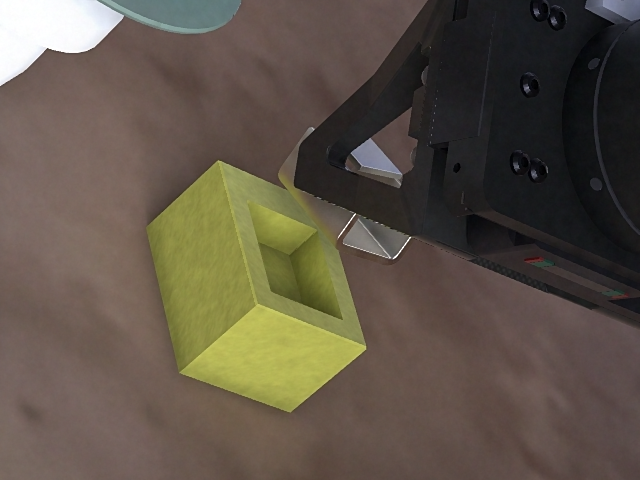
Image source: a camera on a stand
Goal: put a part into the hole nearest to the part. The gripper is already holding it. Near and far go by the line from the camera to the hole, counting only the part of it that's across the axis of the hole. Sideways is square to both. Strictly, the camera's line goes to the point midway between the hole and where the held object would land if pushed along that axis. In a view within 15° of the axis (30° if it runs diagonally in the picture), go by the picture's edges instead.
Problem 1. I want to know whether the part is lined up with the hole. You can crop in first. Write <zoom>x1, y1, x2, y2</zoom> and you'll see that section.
<zoom>120, 140, 410, 430</zoom>
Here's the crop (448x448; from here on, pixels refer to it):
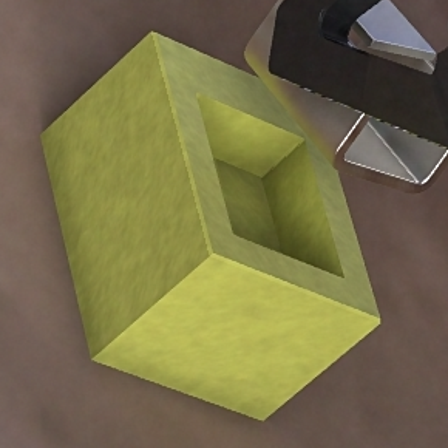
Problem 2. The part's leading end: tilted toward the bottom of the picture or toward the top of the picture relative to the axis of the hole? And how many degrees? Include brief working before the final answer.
Leading end at (329, 128)
20 mm back along its center line: (393, 39)
If it were straight, that would be at (406, 61)
The difference has a component of 24.6 px toward the top of the picture
At about 5.78 px/mm, that's 24.6 / 5.78 = 4.3 mm
Its tail end leans asin(4.3 / 20) = 12° that way, so its leading end points toward the bottom of the picture
Answer: down, 12°
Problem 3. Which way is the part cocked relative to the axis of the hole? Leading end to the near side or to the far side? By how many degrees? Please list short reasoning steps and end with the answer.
If it were straight, the part would be seen about 62° from end-on
It's seen about 73° from end-on
Its tail end leans 73 - 62 = 11° to the far side, so its leading end points to the near side
Answer: near side, 11°
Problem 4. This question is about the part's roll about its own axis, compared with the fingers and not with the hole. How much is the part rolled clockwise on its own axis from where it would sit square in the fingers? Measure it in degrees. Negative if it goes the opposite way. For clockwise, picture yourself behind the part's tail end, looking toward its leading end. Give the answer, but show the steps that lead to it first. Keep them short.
Across its leading end, its midline runs from (285, 75) to (374, 183)
Square in the fingers, that would run from (292, 78) to (366, 181)
So it's rolled about 7° counterclockwise
Answer: -7
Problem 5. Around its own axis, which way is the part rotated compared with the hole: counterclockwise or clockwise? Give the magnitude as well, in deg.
counterclockwise, 8°
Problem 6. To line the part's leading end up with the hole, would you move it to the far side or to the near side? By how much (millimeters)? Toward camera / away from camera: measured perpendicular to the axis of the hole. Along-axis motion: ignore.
far side, 0.3 mm
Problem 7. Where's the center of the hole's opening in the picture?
(269, 185)
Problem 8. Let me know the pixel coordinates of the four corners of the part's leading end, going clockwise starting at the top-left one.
(238, 59), (330, 91), (420, 198), (327, 168)
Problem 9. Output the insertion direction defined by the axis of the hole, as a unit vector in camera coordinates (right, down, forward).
[-0.66, 0.58, 0.48]
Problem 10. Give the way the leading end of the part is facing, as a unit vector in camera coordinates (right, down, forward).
[-0.56, 0.77, 0.29]
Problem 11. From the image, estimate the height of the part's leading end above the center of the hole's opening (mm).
16.5 mm
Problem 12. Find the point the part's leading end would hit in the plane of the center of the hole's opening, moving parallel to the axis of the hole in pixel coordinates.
(267, 183)
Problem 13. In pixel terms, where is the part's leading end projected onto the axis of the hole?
(331, 130)
